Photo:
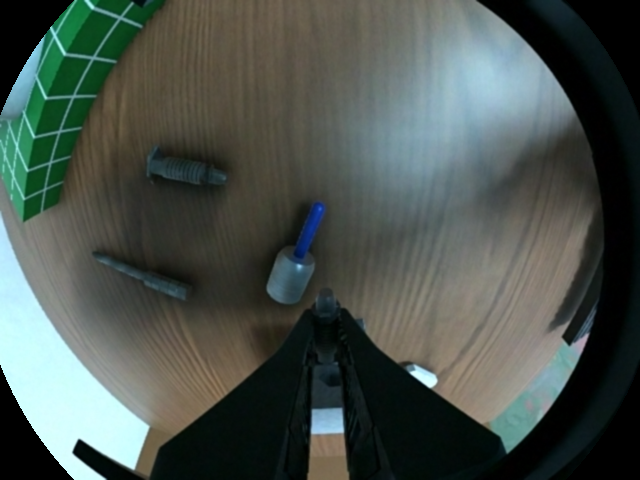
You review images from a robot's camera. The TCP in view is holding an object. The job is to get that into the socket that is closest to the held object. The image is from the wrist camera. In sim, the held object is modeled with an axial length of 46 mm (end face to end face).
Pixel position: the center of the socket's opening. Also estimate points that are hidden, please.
(339, 376)
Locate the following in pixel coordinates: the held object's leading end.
(325, 356)
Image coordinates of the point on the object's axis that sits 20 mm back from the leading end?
(325, 334)
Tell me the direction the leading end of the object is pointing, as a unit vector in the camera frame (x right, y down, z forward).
[0.02, 0.82, 0.56]
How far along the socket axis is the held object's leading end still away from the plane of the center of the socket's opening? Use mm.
20.9 mm
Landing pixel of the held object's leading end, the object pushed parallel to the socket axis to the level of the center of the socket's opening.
(329, 377)
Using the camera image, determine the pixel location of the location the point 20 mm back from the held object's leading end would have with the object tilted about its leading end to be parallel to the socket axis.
(321, 329)
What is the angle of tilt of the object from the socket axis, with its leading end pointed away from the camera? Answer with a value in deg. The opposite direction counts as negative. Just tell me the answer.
9
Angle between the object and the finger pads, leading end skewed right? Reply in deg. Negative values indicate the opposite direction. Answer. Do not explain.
0
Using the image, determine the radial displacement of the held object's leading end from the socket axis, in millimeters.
5.8
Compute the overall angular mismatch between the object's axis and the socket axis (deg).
10
